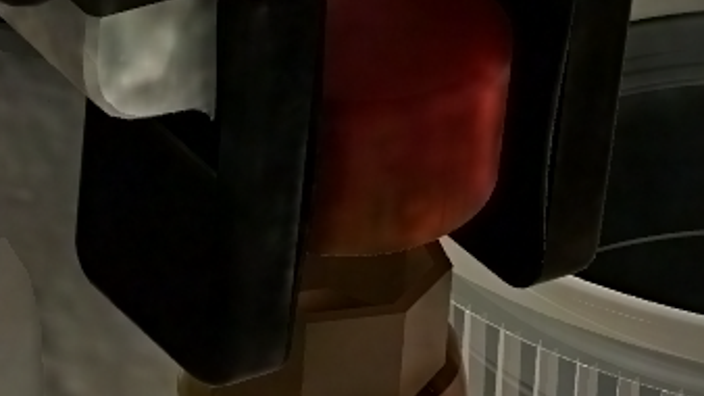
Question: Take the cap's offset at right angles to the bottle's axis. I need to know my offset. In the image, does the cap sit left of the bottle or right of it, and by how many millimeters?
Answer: Right of it, 1.6 mm
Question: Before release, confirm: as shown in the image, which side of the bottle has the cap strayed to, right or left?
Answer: Right
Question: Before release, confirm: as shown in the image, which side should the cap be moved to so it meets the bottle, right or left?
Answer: Left
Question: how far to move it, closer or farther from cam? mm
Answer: farther, 2.1 mm
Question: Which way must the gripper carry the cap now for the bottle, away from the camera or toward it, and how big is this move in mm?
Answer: Away from the camera, 2.1 mm.
